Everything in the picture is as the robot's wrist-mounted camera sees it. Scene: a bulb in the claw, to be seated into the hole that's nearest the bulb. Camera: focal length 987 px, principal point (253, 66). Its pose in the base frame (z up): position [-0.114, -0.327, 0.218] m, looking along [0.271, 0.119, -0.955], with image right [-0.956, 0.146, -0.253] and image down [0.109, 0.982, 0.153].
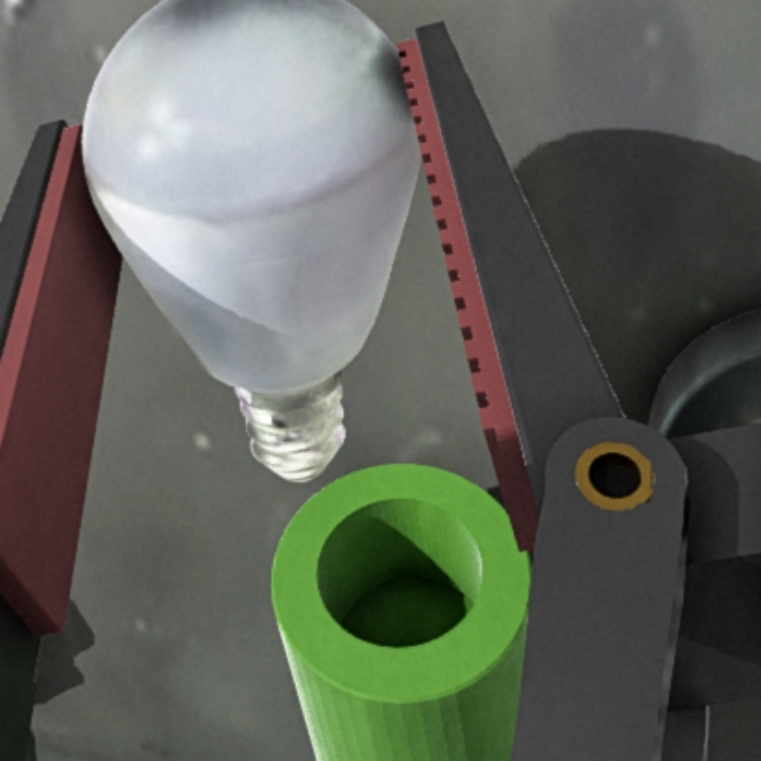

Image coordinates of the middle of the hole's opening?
(398, 567)

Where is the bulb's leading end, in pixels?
(303, 472)

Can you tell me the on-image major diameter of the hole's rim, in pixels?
165 px

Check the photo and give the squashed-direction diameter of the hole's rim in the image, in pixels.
148 px

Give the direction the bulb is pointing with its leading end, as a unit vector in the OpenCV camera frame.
[0.15, 0.96, 0.24]

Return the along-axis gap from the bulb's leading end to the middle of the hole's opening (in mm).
34.6 mm

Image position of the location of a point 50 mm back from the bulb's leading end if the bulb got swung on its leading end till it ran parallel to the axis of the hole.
(247, 243)

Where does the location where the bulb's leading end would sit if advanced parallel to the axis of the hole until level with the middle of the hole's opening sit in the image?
(333, 599)

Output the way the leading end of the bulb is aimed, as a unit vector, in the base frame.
[0.02, 0.99, -0.12]

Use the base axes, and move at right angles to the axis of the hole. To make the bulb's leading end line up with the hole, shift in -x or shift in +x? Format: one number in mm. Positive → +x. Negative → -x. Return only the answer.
-11.7

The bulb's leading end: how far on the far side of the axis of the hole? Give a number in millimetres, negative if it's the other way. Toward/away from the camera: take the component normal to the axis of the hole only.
-3.6

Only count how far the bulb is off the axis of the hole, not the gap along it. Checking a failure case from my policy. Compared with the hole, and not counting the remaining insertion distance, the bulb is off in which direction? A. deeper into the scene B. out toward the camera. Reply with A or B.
B

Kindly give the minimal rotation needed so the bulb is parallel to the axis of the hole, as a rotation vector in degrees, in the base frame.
[-13, 0, -1]

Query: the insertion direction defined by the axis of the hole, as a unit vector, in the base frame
[0.03, 0.94, -0.33]

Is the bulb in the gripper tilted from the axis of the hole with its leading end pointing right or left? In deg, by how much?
left, 3°

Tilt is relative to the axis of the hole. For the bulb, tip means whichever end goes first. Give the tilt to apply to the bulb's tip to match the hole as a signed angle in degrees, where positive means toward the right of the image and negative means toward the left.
+3°

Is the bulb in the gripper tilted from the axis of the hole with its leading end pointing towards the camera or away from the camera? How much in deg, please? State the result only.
towards, 12°
